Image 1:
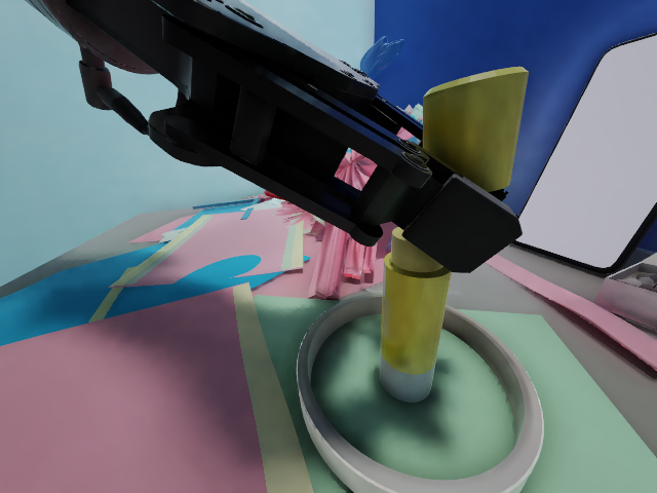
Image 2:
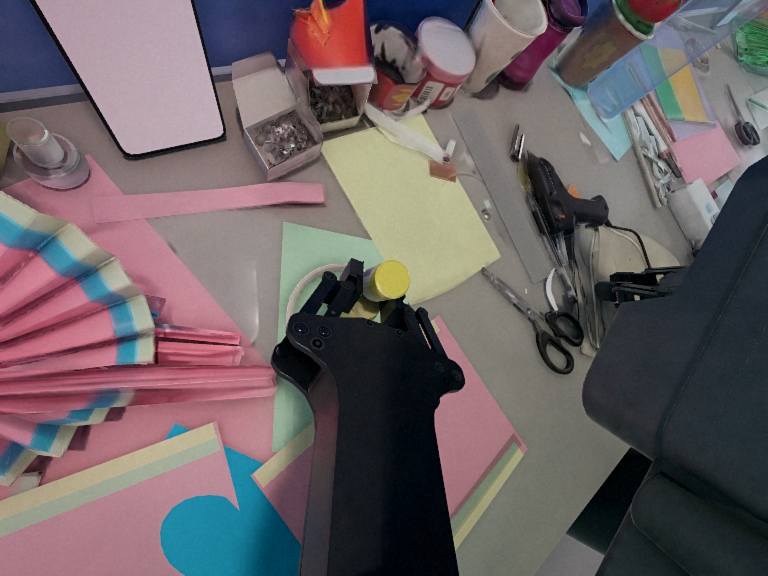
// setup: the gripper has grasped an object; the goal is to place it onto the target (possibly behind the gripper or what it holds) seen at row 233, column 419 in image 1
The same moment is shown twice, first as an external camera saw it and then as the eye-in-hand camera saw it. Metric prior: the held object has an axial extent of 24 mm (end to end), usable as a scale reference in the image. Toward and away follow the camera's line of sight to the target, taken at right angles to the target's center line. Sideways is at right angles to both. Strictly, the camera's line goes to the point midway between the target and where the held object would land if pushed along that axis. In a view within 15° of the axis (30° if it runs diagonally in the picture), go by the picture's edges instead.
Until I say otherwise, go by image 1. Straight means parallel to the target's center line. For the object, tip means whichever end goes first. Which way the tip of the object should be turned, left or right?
It should be turned to the left.
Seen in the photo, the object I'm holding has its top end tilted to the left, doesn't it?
Yes
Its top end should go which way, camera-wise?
Away from the camera.
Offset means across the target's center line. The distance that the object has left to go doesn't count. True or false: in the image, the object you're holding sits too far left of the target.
False
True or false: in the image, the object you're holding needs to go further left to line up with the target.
True
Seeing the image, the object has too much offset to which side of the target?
The right
